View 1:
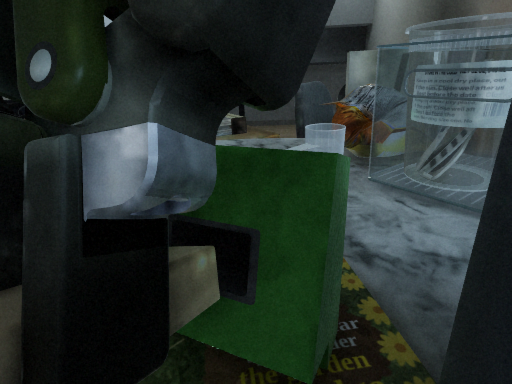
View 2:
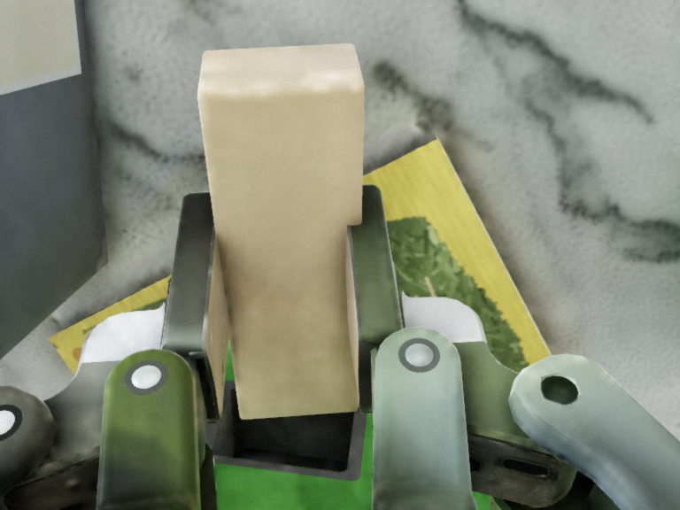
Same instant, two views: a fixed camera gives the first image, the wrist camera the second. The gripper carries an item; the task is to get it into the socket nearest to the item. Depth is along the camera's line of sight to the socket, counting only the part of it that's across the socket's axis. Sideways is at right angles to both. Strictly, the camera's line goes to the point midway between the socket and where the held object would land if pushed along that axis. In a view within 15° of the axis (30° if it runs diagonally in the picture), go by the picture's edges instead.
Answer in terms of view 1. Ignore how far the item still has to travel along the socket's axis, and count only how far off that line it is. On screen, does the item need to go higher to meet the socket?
Yes

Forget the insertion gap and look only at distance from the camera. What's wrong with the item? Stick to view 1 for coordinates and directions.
Too far from the camera.

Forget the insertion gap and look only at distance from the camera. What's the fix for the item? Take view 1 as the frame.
Move it toward the camera.

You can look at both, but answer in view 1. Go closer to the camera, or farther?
Closer.

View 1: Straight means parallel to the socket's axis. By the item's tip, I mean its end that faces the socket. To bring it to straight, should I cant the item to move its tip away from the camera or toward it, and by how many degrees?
Tip toward the camera, 4°

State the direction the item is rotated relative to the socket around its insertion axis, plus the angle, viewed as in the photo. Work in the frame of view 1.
counterclockwise, 12°

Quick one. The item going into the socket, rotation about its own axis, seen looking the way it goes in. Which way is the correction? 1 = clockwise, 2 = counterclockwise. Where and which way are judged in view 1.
1

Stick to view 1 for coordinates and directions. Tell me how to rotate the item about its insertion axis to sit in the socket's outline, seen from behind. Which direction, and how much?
Clockwise, 12 degrees
